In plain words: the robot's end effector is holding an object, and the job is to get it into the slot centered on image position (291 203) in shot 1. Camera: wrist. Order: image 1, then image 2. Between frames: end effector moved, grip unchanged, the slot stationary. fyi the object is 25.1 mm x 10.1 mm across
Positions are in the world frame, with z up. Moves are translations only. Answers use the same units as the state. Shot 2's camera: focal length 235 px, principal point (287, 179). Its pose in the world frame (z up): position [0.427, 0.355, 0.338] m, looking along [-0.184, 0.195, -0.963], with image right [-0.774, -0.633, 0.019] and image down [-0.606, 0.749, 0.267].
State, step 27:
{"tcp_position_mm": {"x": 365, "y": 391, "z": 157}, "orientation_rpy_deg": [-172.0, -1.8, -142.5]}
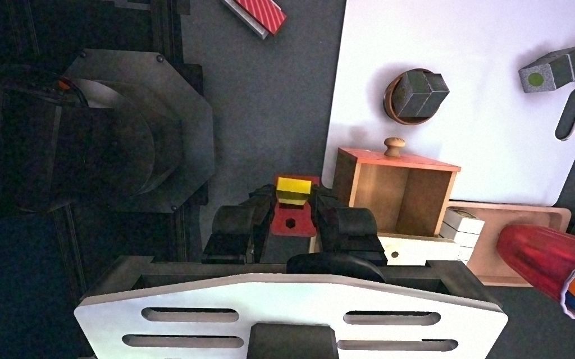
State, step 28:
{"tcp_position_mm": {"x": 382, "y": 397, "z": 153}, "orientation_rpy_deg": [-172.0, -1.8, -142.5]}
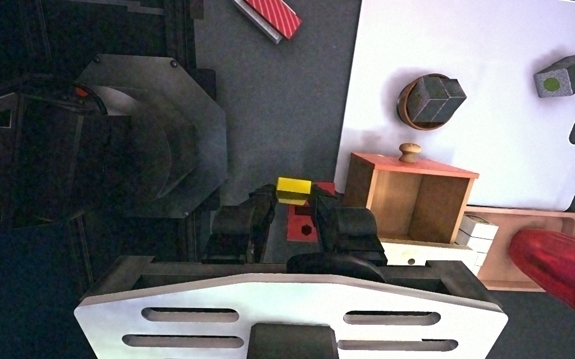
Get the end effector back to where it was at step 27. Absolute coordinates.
{"x": 365, "y": 391, "z": 157}

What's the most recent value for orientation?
[-172.0, -1.8, -142.5]
